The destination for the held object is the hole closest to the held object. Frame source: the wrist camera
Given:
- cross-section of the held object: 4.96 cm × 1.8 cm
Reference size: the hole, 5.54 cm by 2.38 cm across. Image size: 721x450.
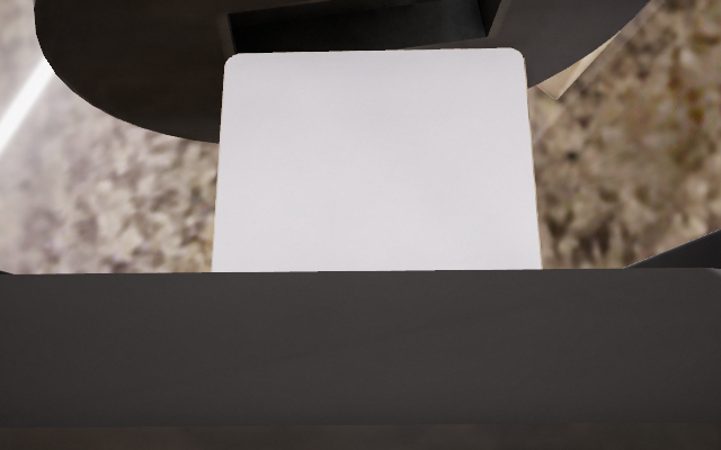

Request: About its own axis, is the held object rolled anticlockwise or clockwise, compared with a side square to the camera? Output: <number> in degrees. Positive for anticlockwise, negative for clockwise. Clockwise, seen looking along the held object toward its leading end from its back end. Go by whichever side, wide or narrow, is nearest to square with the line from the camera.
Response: 1
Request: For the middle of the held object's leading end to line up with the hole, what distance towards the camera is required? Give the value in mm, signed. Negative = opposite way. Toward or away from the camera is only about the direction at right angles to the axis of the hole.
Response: -21.0
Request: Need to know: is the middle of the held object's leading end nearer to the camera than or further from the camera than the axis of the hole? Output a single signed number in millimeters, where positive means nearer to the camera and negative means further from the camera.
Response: 21.0
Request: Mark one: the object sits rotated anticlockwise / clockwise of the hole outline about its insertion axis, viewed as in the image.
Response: anticlockwise
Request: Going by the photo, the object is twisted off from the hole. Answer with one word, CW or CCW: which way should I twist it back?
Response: CW
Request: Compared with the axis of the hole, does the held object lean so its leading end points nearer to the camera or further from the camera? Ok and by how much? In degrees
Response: further, 7 deg
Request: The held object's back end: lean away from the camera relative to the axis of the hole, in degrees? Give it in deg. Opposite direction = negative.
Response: -7
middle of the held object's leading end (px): [374, 78]
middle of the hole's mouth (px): [367, 26]
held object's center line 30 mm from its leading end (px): [376, 237]
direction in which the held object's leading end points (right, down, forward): [0.00, -0.93, 0.37]
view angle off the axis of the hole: 62 deg
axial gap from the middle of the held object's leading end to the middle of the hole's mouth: 21.5 mm
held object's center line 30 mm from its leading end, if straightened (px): [406, 241]
